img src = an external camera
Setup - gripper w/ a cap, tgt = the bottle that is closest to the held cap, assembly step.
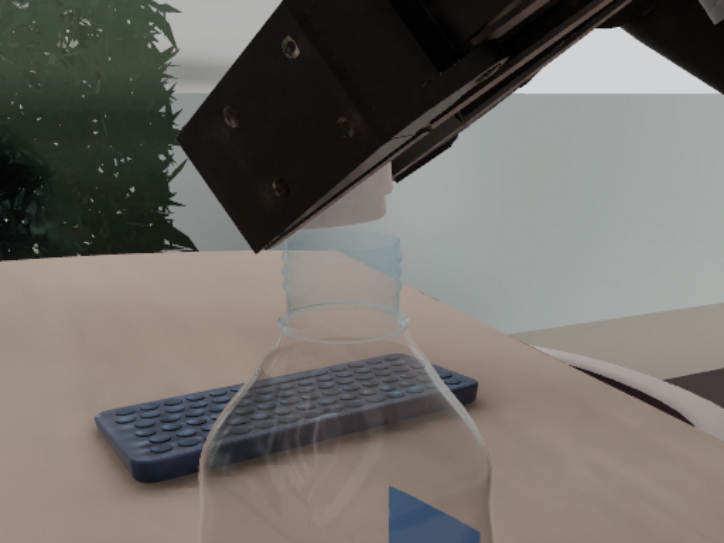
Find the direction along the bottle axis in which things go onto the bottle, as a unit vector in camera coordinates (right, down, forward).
[0.01, 0.98, 0.21]
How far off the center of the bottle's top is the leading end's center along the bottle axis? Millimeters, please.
8 mm
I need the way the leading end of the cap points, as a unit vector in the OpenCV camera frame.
[0.06, 0.98, 0.19]
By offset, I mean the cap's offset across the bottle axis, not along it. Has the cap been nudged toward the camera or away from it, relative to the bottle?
Toward it
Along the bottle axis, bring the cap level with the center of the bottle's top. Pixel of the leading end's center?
[316, 256]
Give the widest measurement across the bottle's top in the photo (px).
122
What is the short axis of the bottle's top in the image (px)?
23
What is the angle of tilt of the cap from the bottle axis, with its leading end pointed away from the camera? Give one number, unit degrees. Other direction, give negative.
-1
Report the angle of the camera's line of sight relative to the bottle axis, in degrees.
79
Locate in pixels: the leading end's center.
[315, 219]
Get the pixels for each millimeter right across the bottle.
4.6
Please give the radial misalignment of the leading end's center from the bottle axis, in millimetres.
9
